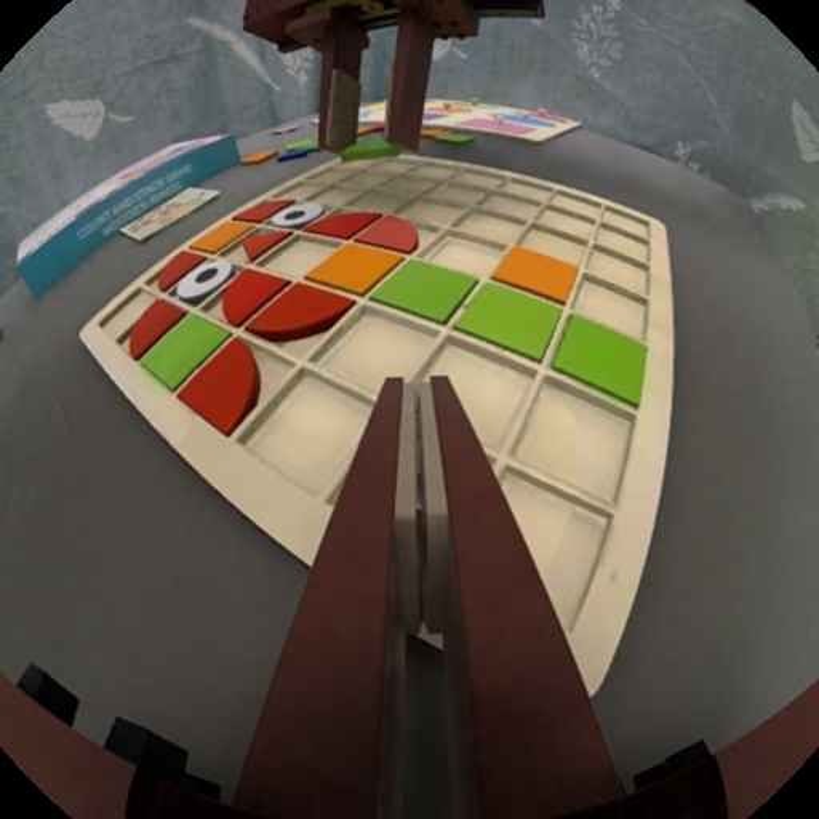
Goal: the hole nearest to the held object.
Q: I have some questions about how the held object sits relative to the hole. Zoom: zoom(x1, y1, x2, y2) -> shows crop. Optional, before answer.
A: zoom(290, 110, 450, 270)
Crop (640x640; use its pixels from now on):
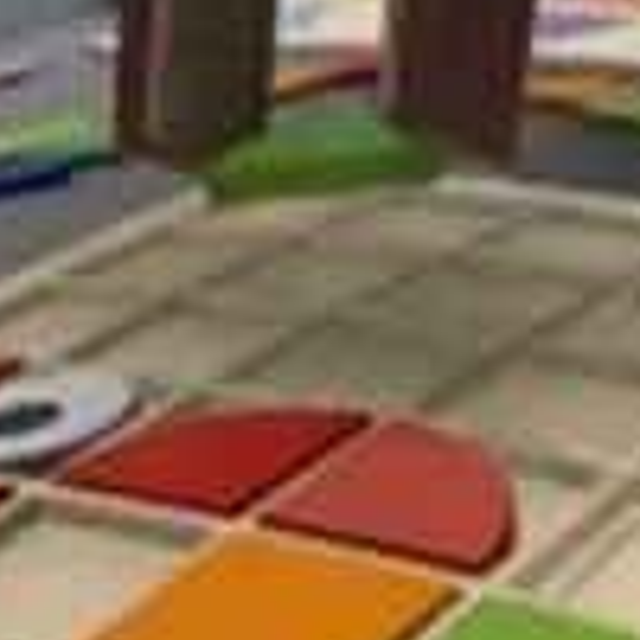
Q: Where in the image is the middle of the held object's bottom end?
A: [353, 166]
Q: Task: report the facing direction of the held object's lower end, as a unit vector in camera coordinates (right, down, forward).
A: [0.11, 0.60, 0.79]
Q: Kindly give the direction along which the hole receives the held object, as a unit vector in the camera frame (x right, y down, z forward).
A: [0.04, 0.58, 0.81]
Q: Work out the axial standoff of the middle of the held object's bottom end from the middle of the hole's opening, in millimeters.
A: 25.1
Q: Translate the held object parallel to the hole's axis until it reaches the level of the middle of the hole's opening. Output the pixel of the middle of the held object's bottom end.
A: [370, 355]
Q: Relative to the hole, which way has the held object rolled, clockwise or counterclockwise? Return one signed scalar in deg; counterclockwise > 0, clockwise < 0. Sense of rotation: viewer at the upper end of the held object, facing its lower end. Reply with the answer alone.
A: 18
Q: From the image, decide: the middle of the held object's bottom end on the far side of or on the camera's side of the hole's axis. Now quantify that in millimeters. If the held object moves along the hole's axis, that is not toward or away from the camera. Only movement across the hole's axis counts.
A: Can't tell exactly from this view: somewhere between 3.0 mm to the camera's side and 7.0 mm to the far side. A closer look or another angle would help.
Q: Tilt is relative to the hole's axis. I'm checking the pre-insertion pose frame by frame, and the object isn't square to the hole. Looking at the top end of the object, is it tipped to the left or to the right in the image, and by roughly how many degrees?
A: To the left, about 4°
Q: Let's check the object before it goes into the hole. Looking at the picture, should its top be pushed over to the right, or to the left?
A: Right
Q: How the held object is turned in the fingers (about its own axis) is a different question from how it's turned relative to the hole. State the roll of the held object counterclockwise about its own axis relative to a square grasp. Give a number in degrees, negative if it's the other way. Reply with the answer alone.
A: 9
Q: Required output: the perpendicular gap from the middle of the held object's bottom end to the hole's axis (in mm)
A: 0.1
